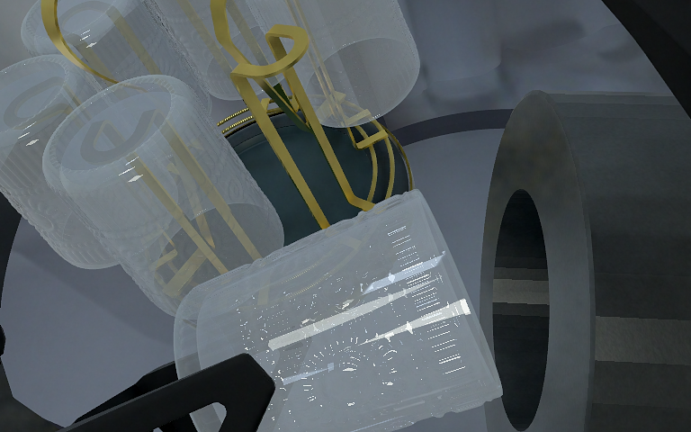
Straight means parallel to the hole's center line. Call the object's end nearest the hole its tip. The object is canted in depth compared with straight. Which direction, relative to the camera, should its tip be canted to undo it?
Away from the camera
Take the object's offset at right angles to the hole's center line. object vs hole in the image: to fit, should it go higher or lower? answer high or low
low
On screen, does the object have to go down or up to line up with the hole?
Down
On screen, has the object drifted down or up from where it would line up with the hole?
Up
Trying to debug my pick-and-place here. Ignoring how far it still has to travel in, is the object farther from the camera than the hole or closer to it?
Farther
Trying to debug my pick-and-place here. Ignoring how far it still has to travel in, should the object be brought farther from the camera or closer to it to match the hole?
Closer
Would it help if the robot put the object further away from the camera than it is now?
No
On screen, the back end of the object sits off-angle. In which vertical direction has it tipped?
Down
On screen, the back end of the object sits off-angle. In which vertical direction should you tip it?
Up
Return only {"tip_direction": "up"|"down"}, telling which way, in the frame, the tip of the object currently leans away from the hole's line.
{"tip_direction": "up"}
